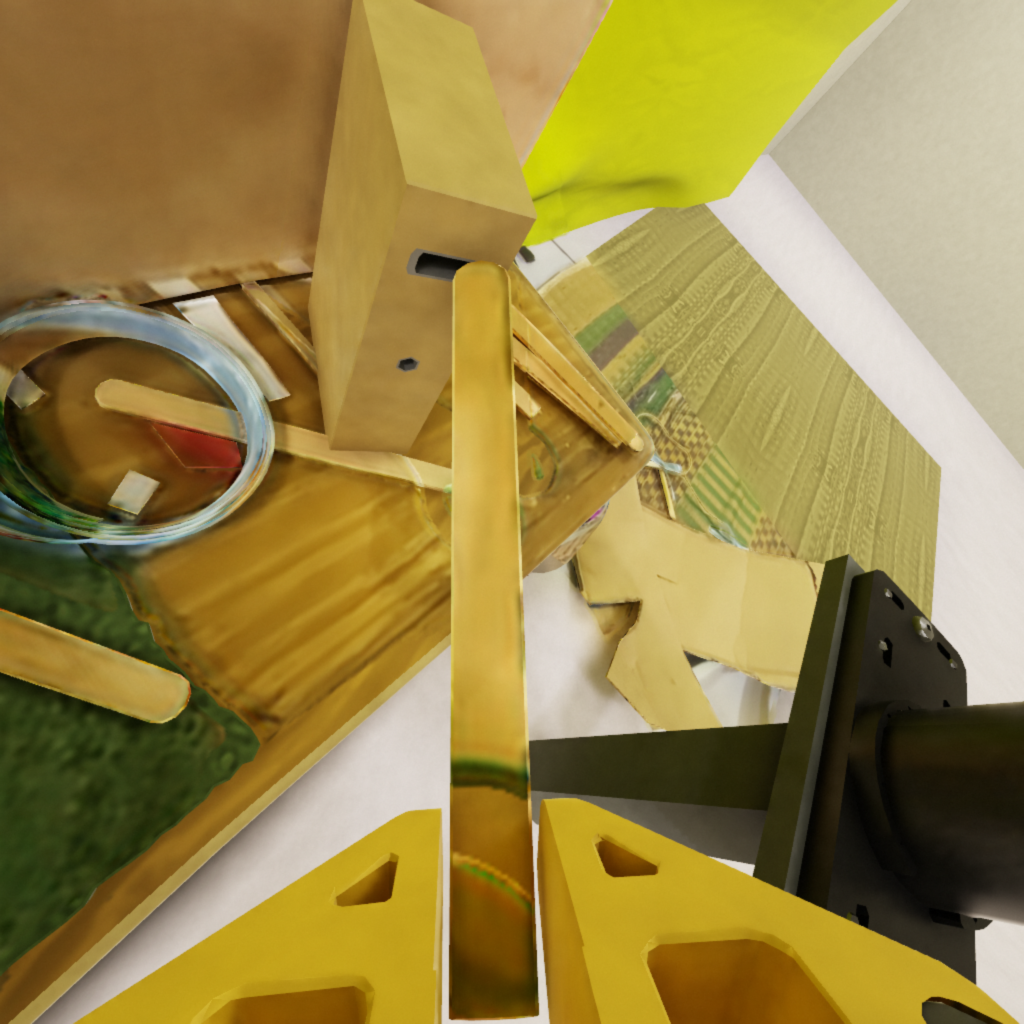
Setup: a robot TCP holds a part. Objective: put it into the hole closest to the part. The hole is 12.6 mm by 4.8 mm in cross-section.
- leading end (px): x=481, y=262
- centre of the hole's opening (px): x=448, y=268
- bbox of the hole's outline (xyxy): [413, 251, 483, 283]
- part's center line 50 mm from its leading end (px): x=486, y=547
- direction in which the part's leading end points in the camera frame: [-0.03, -0.95, 0.31]
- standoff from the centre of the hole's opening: 8.4 mm
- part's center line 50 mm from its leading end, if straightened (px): x=559, y=536
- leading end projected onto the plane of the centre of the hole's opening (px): x=471, y=226

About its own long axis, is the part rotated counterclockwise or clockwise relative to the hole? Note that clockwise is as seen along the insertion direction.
counterclockwise

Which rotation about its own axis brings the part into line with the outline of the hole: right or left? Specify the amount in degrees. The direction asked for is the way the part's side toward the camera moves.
right, 26 degrees

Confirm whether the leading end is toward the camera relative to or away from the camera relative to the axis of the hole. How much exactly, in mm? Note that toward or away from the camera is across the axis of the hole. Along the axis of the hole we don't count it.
toward, 7.7 mm

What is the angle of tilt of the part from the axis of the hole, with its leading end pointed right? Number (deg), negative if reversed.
12

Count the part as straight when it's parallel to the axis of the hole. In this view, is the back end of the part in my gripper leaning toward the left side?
Yes

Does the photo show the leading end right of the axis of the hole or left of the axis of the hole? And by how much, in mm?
right, 6.0 mm

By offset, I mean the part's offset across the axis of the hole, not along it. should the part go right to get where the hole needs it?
no
